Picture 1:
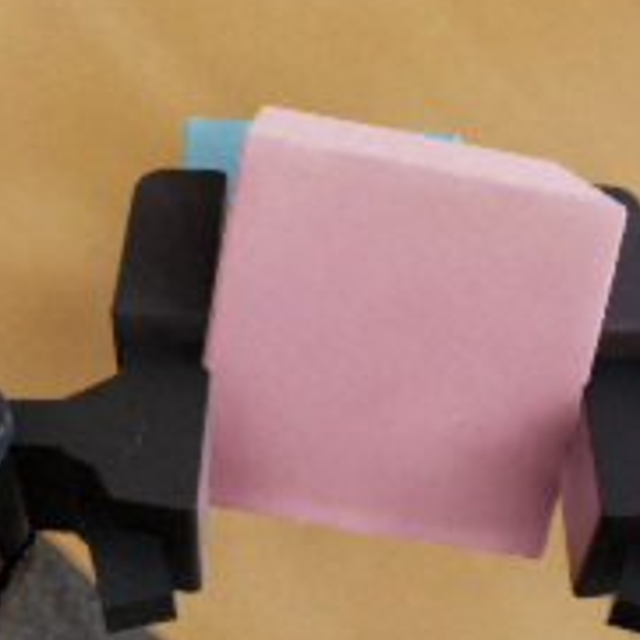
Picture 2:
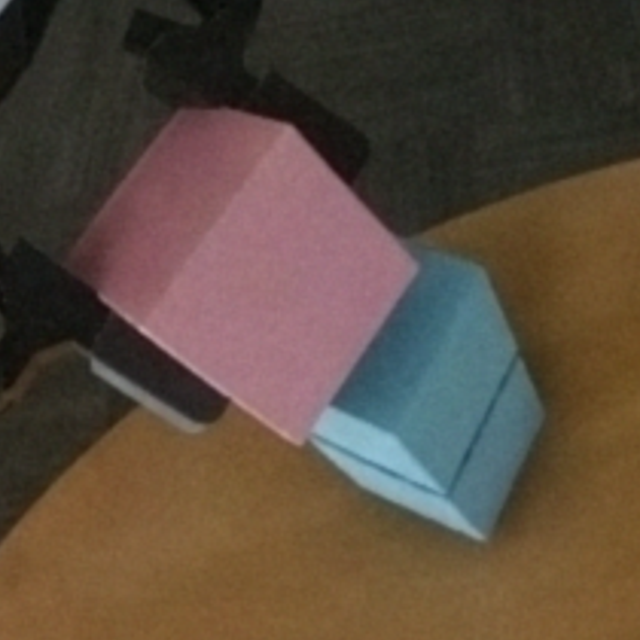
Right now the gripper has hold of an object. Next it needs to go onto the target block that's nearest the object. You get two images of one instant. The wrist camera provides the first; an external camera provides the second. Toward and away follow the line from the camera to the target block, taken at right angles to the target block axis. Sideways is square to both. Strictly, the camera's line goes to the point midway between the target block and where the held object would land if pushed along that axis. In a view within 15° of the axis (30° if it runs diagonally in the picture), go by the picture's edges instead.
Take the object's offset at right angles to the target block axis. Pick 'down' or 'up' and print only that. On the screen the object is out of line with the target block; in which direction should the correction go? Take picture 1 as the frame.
up
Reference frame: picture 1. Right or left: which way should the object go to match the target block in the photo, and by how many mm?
Left, 6.7 mm
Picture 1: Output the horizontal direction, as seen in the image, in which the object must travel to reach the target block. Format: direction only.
left
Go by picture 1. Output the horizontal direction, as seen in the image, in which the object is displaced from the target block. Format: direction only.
right
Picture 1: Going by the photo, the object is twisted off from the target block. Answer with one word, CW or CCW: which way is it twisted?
CW
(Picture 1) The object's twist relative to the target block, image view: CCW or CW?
CW
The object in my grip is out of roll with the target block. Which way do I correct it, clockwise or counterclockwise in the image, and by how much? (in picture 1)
Counterclockwise, by 7°.
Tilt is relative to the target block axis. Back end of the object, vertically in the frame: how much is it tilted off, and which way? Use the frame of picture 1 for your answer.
20°, down
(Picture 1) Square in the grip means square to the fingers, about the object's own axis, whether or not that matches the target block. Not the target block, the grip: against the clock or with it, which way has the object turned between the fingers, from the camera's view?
with
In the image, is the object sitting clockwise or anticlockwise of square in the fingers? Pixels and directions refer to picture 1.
clockwise
